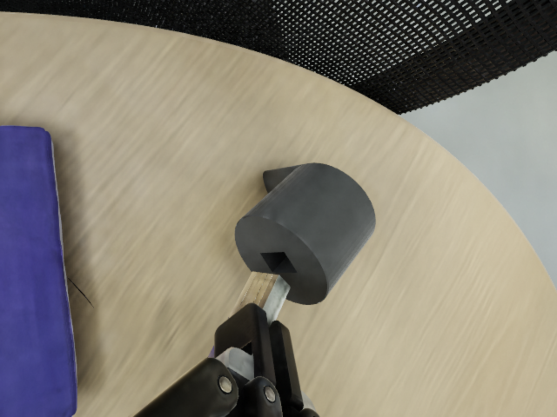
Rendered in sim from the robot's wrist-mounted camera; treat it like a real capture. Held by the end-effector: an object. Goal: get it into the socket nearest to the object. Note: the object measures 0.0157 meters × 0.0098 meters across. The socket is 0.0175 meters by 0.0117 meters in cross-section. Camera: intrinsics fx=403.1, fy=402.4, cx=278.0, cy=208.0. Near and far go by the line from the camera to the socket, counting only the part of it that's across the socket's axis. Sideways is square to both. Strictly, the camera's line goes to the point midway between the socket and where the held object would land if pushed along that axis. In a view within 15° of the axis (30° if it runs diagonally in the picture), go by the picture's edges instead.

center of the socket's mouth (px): [278, 262]
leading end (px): [271, 278]
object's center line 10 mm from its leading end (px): [261, 298]
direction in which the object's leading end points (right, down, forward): [0.40, -0.76, 0.51]
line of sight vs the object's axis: 68°
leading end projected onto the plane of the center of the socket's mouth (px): [282, 266]
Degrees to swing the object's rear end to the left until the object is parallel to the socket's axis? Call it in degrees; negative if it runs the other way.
+15
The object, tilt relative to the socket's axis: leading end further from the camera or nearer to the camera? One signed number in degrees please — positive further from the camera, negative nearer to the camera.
-5
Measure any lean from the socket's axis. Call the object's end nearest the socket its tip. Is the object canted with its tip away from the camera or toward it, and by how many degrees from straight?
Tip toward the camera, 5°
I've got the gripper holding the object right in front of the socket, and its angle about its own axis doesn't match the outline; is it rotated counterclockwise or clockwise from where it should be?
It's rotated 11° clockwise from where it should be.
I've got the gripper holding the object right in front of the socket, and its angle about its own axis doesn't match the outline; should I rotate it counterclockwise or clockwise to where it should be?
Rotate it 11° counterclockwise.
